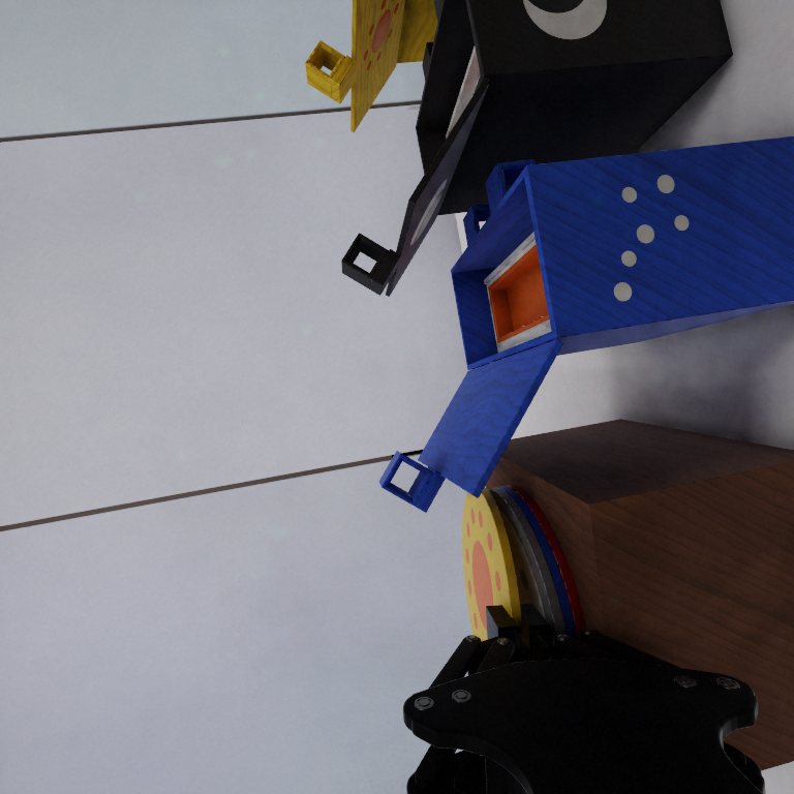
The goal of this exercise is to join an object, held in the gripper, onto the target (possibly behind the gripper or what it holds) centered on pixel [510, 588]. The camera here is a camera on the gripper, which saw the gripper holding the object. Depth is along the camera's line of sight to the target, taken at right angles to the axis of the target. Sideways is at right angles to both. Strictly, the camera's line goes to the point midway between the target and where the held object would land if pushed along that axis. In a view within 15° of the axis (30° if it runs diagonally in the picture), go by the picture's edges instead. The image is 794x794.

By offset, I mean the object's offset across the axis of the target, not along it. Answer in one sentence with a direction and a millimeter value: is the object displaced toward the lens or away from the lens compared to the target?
It is displaced 5.5 mm away from the lens.

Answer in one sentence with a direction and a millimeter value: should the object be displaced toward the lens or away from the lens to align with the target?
It should be displaced 5.5 mm toward the lens.

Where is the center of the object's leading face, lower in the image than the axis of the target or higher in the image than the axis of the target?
higher

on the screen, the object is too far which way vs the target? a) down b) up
b
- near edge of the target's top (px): [543, 582]
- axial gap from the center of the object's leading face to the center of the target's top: 7.5 mm
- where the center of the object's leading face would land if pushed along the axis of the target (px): [505, 580]
